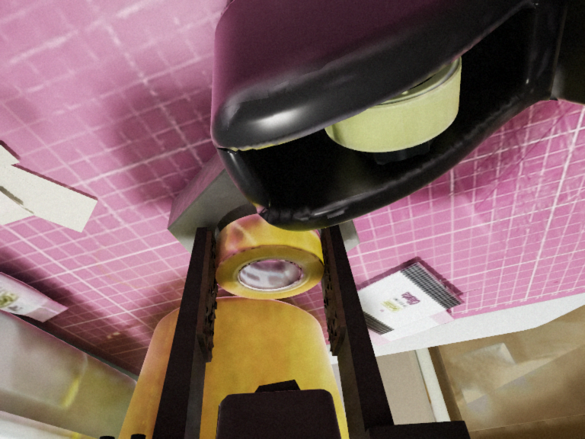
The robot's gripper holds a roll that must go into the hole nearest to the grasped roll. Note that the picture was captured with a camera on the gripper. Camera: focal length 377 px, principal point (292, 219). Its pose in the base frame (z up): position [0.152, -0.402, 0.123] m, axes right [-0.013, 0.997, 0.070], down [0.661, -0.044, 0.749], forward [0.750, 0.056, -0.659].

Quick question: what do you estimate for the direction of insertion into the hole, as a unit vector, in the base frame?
[0.00, 0.00, -1.00]
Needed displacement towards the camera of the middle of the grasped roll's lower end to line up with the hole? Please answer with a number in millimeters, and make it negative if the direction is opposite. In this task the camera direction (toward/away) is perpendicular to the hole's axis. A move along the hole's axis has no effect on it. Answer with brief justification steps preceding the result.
Leading end at (268, 243), hole at (268, 237)
Gap along the axis ≈ 5.3 mm
Pushed straight in, it lands at (268, 234)
Its miss has a component of 3.2 px nearer to the camera
Scale that way ≈ 1.41 px/mm
Offset = 3.2 / 1.41 = 2.3 mm
So: -2.3
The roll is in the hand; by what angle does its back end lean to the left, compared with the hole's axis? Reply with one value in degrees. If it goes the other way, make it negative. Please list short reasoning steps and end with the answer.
Leading end at (268, 243)
10 mm back along its center line: (269, 263)
If it were straight, that would be at (269, 262)
The difference has a component of 0.1 px to the right
At about 2.39 px/mm, that's 0.1 / 2.39 = 0.0 mm
Its back end leans asin(0.0 / 10) = 0° that way
So: 0
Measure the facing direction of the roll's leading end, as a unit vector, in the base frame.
[-0.08, 0.00, -1.00]
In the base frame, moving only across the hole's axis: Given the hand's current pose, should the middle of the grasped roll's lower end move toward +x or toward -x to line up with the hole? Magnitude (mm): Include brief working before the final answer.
Move to the right ≈ 0.0 mm, along [0.01, 1.00, 0.00]
Move further from the camera ≈ 2.3 mm, along [1.00, -0.01, 0.00]
x: 0.0 × 0.01 + 2.3 × 1.0 = 2.3 mm
So: 2.3 mm +x
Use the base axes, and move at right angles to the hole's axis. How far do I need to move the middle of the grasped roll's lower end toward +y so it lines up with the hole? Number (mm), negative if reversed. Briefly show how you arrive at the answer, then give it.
Move to the right ≈ 0.0 mm, along [0.01, 1.00, 0.00]
Move further from the camera ≈ 2.3 mm, along [1.00, -0.01, 0.00]
y: 0.0 × 1.0 + 2.3 × -0.01 = 0.0 mm
So: 0.0
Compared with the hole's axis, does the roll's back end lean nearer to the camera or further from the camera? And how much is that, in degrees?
5° further
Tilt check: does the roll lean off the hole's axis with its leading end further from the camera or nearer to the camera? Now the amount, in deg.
5° nearer
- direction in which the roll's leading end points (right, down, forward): [-0.07, -0.80, 0.59]
